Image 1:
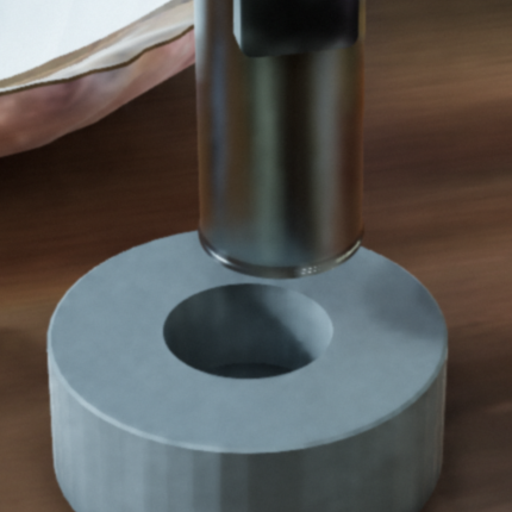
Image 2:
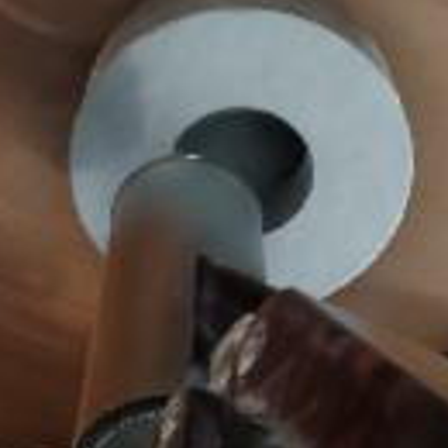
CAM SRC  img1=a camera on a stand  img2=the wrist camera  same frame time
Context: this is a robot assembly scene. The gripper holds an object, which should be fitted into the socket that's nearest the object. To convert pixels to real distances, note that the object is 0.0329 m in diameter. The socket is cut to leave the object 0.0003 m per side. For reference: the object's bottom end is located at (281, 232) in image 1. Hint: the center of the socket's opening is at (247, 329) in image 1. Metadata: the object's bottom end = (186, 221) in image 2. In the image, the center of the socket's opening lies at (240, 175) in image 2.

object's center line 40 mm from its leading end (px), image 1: (280, 56)
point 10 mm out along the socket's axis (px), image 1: (247, 287)
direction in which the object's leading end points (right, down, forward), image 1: [0.00, 0.83, 0.55]
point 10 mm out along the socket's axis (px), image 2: (240, 196)
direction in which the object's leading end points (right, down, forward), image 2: [0.00, -0.38, 0.93]
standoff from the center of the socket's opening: 16.6 mm
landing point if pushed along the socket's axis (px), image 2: (190, 185)
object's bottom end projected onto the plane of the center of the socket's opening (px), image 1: (281, 302)
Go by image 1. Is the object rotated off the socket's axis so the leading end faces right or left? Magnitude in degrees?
right, 0.5 degrees
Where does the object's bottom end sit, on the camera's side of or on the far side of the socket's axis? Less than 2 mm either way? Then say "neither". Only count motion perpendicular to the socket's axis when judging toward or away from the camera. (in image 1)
far side
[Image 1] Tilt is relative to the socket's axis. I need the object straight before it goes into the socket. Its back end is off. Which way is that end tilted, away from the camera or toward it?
Toward the camera.
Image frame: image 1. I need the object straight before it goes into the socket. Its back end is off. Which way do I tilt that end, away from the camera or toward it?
Away from the camera.
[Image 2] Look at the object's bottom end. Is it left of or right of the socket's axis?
left
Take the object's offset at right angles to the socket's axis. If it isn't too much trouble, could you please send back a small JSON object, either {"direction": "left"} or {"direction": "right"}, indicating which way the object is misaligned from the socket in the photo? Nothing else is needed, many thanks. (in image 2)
{"direction": "left"}
